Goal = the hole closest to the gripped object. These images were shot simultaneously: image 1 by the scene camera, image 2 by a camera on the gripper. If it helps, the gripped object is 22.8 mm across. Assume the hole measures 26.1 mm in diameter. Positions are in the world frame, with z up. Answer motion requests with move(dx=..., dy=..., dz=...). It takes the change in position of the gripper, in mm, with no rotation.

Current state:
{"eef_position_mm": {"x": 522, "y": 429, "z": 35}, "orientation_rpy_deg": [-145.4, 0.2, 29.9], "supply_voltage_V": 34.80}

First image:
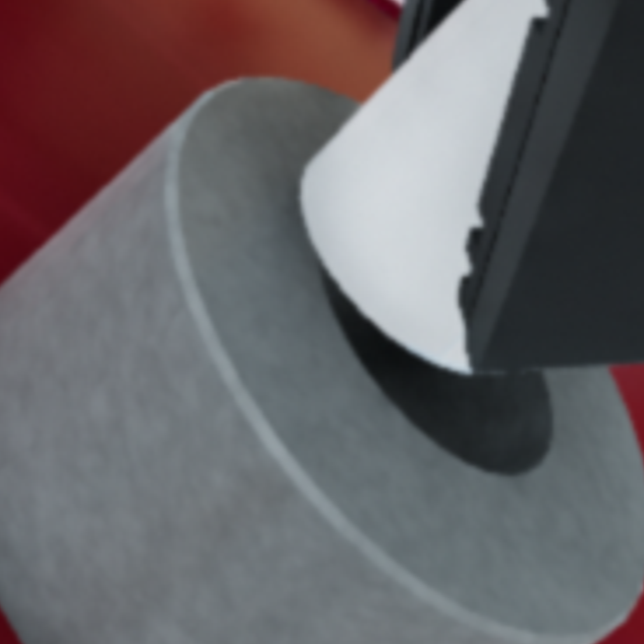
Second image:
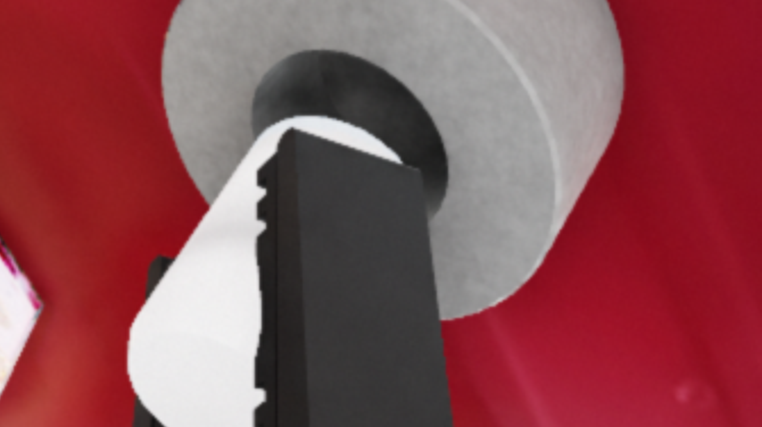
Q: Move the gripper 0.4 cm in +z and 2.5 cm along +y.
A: move(dx=0, dy=25, dz=4)

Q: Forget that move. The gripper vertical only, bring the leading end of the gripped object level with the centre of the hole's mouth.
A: move(dx=0, dy=0, dz=-2)
